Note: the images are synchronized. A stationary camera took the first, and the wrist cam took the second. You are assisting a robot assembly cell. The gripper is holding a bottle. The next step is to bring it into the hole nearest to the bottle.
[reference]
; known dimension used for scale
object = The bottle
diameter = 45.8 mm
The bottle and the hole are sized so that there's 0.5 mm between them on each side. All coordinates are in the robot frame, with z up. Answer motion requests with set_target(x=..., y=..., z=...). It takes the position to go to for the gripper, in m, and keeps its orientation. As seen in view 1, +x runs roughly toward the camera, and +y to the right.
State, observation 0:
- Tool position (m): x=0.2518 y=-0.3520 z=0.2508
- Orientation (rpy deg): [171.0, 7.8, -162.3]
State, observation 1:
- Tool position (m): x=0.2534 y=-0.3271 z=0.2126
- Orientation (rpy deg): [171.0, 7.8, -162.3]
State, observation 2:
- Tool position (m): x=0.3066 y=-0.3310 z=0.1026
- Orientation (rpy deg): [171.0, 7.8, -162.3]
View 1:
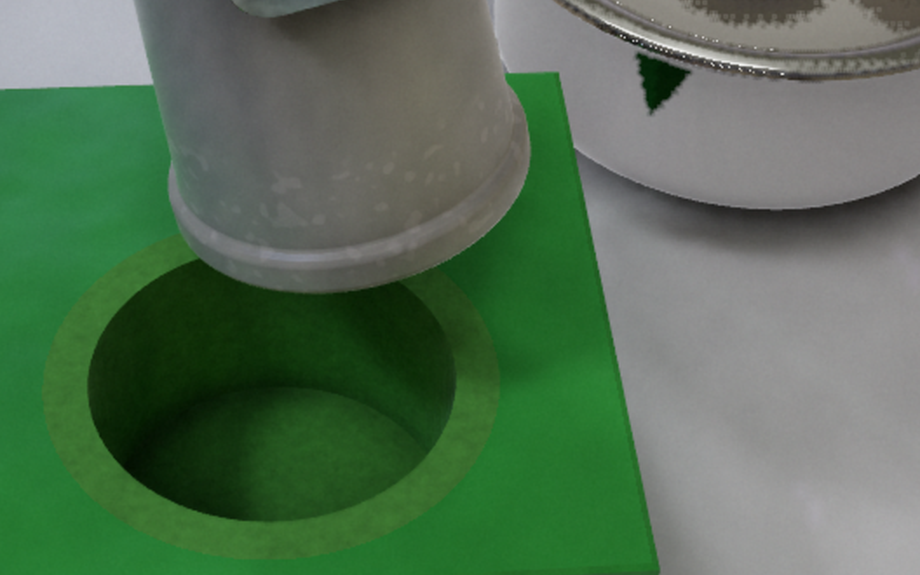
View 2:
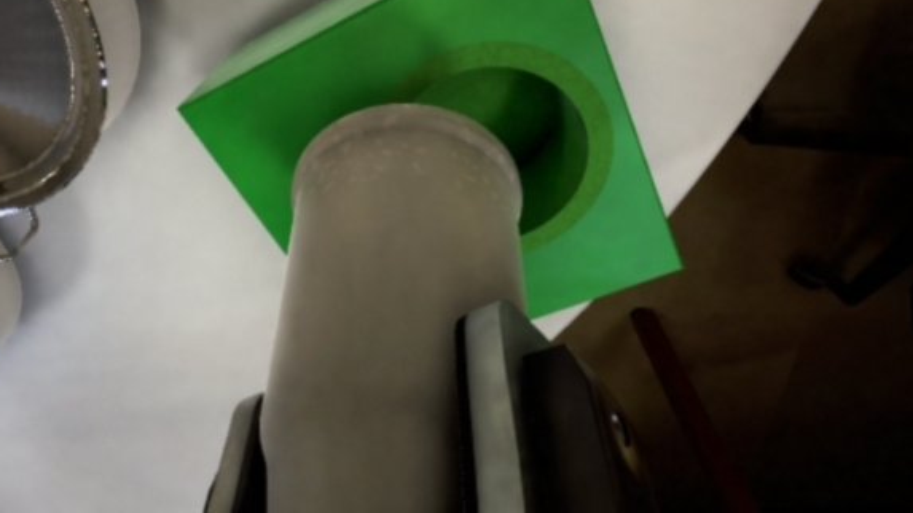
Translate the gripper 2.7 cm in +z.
set_target(x=0.3066, y=-0.3310, z=0.1296)

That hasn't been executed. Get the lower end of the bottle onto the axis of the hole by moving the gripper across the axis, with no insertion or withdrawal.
set_target(x=0.3241, y=-0.3393, z=0.1026)

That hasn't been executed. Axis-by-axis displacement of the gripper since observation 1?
x=0.0532 y=-0.0039 z=-0.1100

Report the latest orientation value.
[171.0, 7.8, -162.3]
